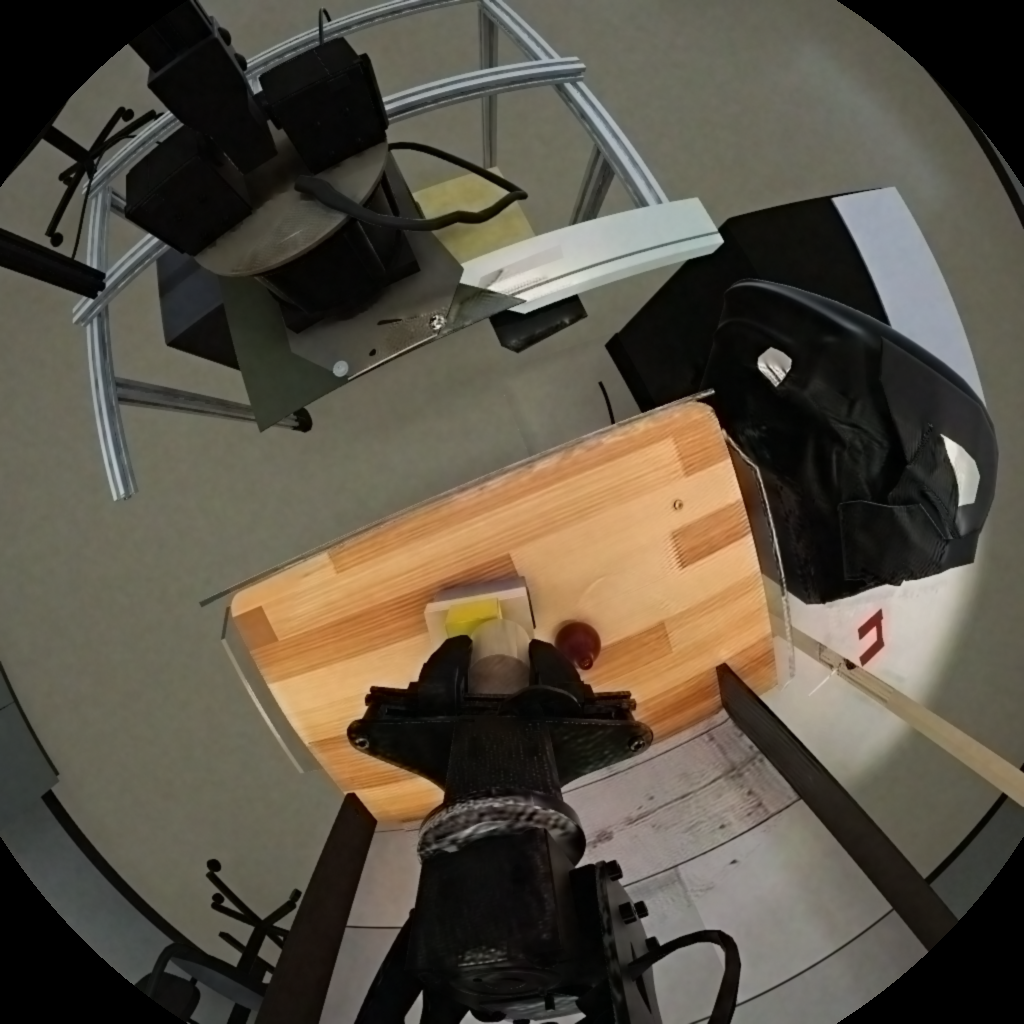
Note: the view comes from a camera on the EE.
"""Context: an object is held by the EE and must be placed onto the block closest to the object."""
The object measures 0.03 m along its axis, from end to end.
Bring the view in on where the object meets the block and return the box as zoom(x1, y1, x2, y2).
zoom(380, 530, 590, 740)
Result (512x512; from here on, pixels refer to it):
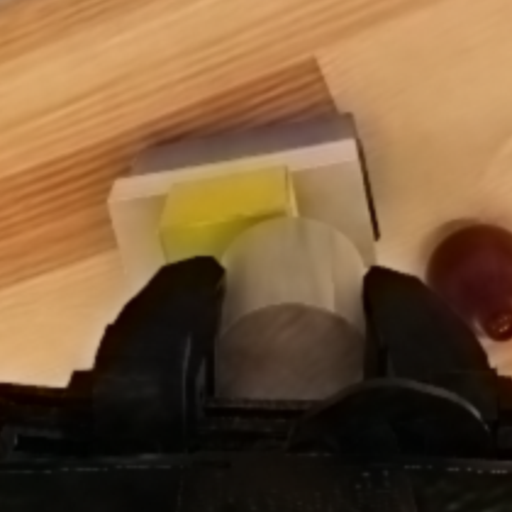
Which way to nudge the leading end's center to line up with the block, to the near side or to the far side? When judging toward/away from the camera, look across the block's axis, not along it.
far side
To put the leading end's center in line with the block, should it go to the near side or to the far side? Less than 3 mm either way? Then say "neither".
far side
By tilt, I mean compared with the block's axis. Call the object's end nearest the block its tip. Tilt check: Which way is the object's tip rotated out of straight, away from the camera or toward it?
The tip is rotated 10° toward the camera.
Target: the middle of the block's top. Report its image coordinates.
(237, 281)
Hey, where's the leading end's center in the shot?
(291, 277)
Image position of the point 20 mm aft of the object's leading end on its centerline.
(292, 336)
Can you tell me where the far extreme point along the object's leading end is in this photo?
(288, 334)
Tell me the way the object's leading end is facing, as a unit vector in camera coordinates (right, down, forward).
[-0.03, -0.27, 0.96]
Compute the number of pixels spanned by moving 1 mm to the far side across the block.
4.3
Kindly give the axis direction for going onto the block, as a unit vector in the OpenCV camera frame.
[-0.04, -0.11, 0.99]
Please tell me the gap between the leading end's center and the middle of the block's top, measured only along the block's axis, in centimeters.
0.54
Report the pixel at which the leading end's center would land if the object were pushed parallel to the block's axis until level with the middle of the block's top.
(291, 266)
